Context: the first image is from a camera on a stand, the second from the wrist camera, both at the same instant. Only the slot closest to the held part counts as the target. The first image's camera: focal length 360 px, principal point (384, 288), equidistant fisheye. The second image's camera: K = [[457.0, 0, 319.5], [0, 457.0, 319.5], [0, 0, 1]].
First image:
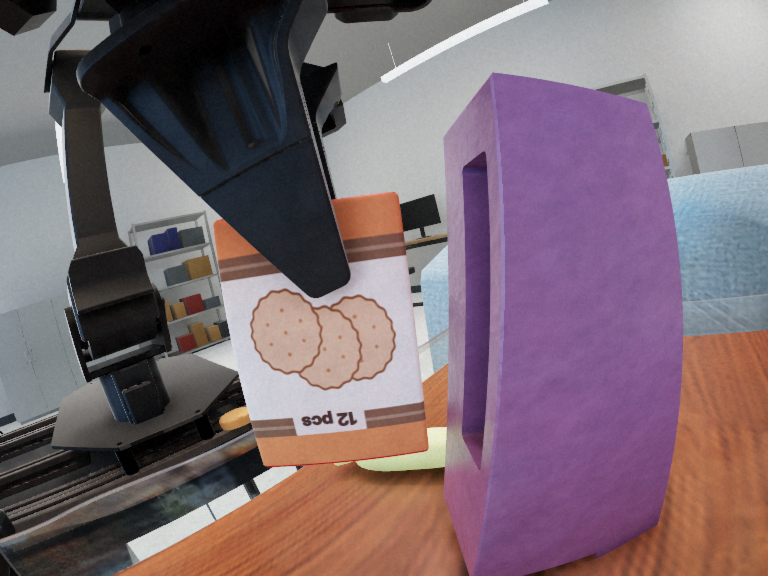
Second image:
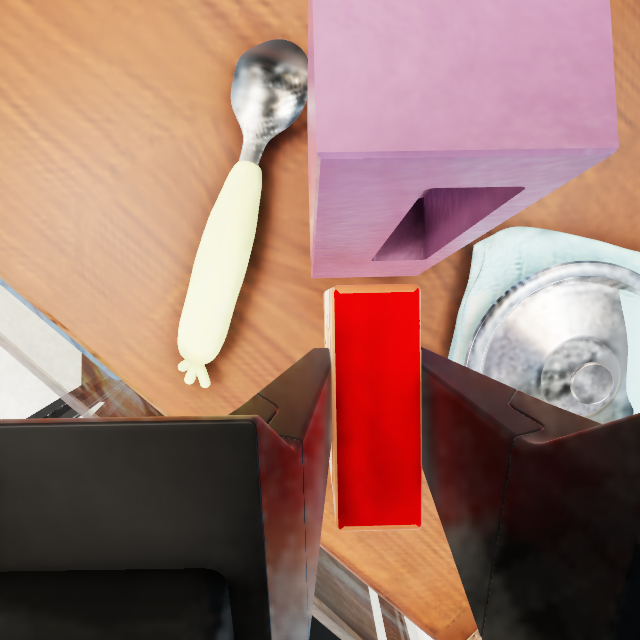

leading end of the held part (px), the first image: (412, 325)
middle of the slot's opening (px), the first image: (476, 317)
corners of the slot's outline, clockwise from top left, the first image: (462, 167), (485, 149), (480, 472), (461, 435)
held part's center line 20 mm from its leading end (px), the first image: (340, 335)
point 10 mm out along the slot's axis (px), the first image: (434, 320)
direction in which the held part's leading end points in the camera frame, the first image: [0.99, -0.14, 0.03]
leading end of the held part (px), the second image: (358, 288)
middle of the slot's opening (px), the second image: (425, 235)
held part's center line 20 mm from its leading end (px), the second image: (359, 361)
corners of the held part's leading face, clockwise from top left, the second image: (323, 290), (331, 285), (422, 283), (373, 289)
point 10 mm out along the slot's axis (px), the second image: (427, 273)
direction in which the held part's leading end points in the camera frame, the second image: [-0.02, -1.00, -0.05]
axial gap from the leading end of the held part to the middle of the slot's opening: 12.8 mm
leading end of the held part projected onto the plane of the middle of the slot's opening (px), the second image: (356, 240)
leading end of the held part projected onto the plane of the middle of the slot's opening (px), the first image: (457, 323)

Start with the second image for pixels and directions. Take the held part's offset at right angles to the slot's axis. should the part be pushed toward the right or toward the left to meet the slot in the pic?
toward the right

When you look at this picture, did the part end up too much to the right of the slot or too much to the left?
left

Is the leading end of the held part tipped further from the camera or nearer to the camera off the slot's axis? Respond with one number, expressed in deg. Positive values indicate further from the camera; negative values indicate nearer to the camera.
-5.6

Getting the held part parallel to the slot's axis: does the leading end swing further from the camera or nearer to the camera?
further

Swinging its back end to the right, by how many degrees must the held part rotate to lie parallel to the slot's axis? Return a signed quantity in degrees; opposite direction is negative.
1.3

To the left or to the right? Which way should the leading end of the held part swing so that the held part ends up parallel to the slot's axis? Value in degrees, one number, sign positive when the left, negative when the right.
1.3

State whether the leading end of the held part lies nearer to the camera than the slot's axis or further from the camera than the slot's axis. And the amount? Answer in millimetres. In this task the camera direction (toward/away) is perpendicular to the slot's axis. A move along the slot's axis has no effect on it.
1.7 mm further

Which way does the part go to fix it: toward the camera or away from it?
Toward the camera, 1.7 mm.

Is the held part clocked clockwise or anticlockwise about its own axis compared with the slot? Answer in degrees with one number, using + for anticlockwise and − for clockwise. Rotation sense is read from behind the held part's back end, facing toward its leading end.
0.8

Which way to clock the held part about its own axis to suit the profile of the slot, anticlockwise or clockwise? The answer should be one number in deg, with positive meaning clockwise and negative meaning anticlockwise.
0.8

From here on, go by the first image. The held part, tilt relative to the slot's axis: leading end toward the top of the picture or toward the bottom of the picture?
up

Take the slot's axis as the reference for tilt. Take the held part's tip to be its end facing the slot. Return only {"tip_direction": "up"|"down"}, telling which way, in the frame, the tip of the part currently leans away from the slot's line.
{"tip_direction": "up"}
